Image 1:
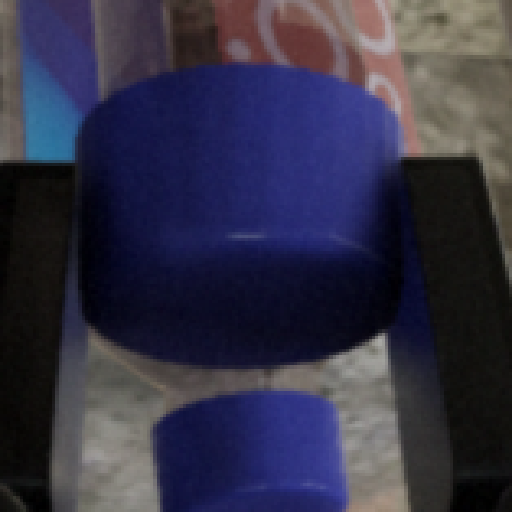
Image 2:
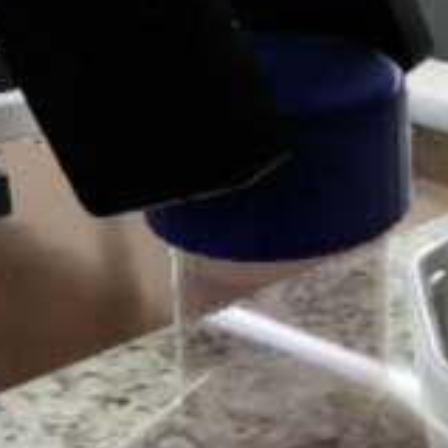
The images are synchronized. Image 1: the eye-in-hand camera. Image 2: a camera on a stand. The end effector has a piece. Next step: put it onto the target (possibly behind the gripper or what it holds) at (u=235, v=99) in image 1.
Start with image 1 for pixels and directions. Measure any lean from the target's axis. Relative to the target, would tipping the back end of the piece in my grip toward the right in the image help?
Yes

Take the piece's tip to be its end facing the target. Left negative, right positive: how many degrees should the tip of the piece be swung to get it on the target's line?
-6°
